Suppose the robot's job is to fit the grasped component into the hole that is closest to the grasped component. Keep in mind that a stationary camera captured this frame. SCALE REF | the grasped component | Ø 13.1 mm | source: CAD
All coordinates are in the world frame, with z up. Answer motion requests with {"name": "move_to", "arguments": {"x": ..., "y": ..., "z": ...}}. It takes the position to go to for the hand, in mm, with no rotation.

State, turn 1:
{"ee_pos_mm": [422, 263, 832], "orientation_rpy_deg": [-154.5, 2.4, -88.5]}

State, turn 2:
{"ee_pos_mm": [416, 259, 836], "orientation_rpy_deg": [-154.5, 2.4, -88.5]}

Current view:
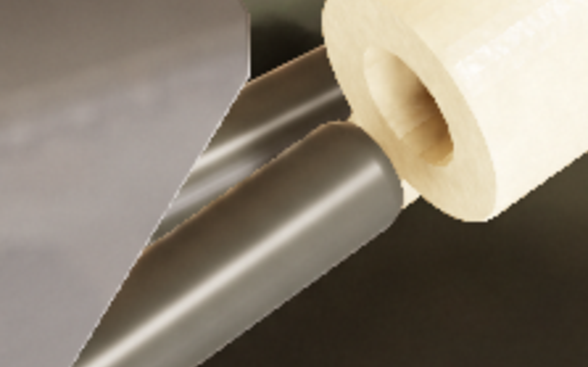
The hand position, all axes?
[416, 259, 836]
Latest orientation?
[-154.5, 2.4, -88.5]
